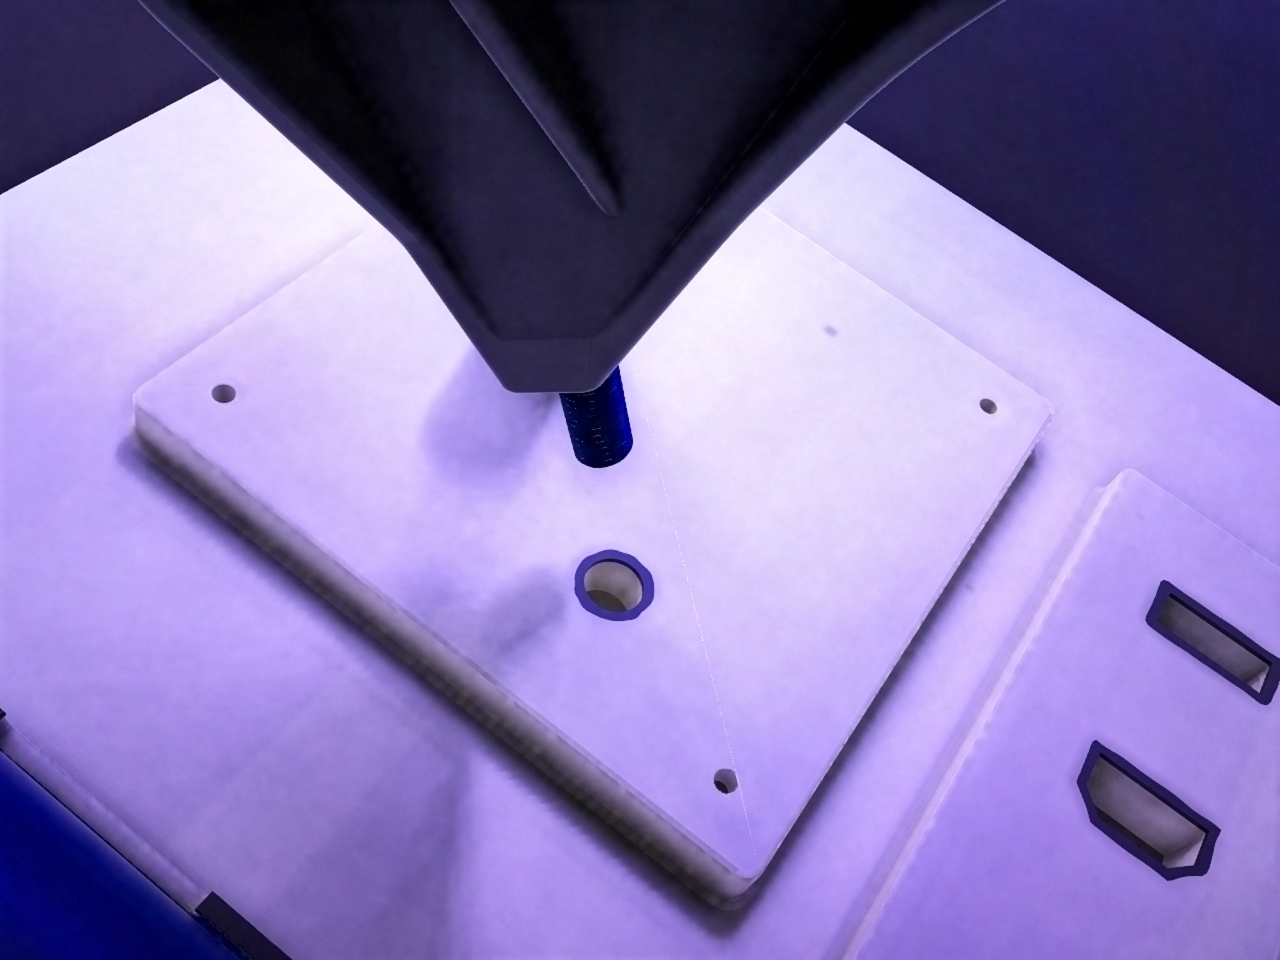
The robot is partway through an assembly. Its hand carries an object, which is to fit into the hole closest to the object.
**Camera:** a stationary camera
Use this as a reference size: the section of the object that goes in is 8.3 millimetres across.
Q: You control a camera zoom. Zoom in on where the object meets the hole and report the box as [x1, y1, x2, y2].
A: [420, 330, 740, 650]
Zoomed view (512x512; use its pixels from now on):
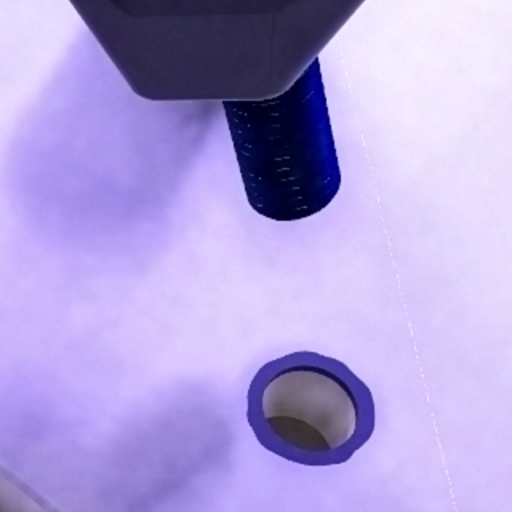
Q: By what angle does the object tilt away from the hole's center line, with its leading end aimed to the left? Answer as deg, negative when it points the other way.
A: -22
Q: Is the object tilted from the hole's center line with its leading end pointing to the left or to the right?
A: Right
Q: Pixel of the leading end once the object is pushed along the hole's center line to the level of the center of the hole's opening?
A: (247, 306)
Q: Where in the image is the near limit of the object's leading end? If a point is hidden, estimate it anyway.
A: (278, 223)
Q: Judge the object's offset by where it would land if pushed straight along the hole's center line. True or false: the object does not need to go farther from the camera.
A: True
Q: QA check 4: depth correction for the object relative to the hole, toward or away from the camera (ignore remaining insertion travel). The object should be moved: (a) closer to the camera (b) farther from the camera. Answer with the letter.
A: a
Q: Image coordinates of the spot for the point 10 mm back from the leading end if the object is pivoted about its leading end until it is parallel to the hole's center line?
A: (322, 114)
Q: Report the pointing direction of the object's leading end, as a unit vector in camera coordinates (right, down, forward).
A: [0.12, 0.64, 0.76]
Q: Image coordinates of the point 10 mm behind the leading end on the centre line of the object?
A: (276, 104)
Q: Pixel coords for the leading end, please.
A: (294, 186)
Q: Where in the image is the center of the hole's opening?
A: (310, 407)
